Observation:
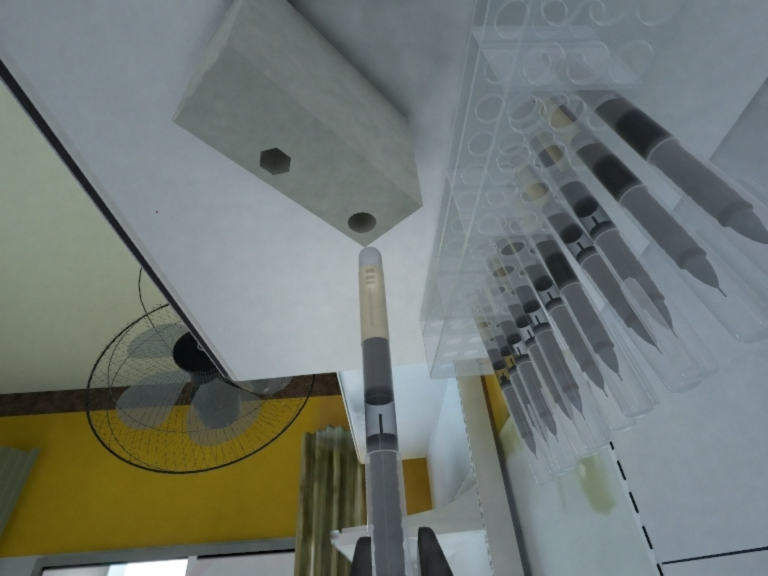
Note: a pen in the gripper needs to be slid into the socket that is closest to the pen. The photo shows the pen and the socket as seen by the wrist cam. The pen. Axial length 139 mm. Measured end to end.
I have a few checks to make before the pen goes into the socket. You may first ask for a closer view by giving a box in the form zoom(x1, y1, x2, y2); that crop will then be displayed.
zoom(320, 190, 460, 330)
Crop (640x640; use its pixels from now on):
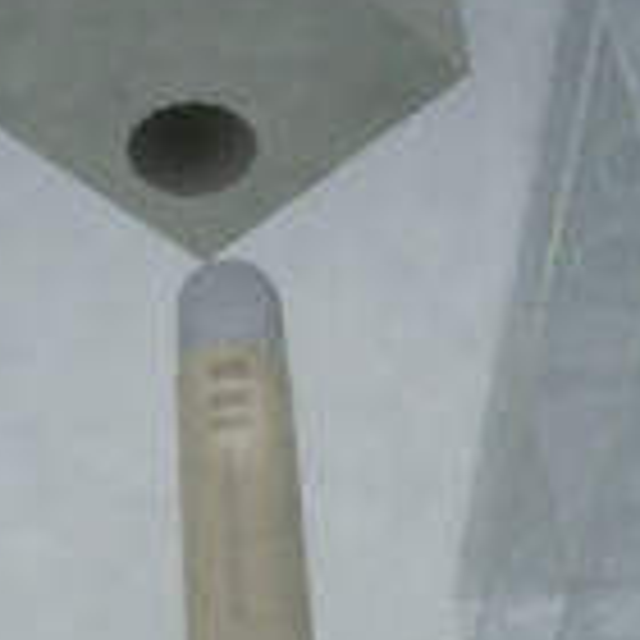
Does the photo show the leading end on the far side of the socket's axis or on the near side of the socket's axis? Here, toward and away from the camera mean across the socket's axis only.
far side
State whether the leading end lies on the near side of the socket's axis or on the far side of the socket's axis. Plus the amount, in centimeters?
far side, 0.81 cm
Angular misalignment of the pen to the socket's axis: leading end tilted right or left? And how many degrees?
left, 1°
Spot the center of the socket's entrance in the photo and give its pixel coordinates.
(192, 151)
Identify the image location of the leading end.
(226, 285)
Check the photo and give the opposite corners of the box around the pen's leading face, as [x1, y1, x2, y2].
[178, 251, 275, 317]
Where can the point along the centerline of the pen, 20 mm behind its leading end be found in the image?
(238, 460)
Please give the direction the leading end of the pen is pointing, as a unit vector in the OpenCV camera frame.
[-0.07, -0.79, 0.60]
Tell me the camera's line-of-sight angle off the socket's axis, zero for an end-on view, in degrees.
44°
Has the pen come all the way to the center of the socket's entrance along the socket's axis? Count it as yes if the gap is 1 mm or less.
no
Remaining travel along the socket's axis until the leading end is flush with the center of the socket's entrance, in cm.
0.90 cm
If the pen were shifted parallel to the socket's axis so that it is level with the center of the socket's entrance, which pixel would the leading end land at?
(223, 213)
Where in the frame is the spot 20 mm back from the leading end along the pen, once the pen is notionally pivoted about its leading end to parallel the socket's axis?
(235, 460)
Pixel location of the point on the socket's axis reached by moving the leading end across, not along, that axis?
(195, 223)
